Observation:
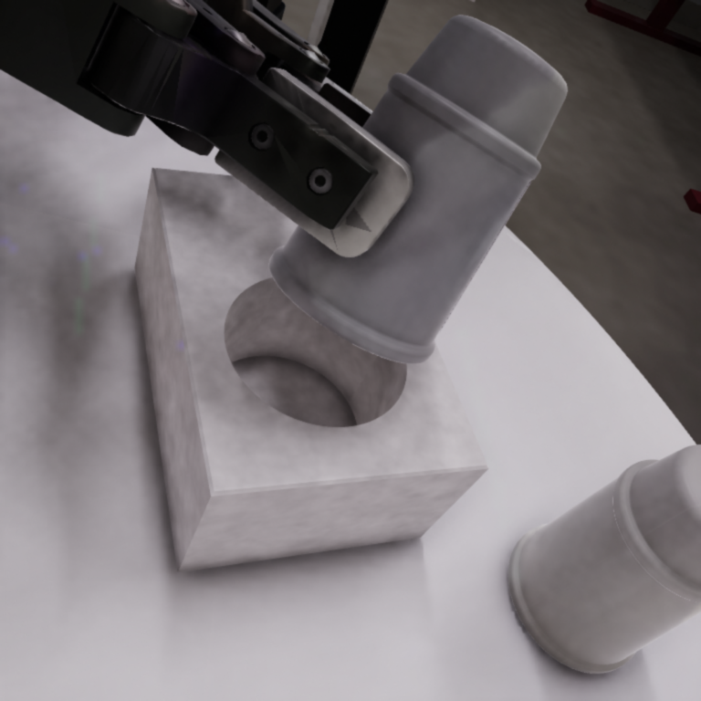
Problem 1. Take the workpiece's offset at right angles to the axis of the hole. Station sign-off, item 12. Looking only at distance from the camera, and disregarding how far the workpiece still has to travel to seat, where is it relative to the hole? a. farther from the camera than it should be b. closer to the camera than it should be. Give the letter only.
b
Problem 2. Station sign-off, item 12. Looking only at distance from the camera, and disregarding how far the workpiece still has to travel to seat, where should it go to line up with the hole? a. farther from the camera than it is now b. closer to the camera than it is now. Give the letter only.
a
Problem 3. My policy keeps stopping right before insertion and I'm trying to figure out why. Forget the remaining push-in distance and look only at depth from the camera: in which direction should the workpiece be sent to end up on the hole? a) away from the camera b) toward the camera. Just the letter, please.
a
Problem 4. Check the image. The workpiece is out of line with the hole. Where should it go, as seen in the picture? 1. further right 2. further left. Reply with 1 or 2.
2
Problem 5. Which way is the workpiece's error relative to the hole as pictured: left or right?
Right
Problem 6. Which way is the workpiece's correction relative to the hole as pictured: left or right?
Left
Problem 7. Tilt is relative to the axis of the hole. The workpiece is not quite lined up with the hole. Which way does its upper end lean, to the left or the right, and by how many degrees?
To the right, 3°
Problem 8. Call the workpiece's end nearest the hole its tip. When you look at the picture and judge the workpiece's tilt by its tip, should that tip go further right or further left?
The tip should go further right.
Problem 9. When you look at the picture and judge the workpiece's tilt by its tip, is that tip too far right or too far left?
The tip is too far left.
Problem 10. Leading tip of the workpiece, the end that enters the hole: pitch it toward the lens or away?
Away
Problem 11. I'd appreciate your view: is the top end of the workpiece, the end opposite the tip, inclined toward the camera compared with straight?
No
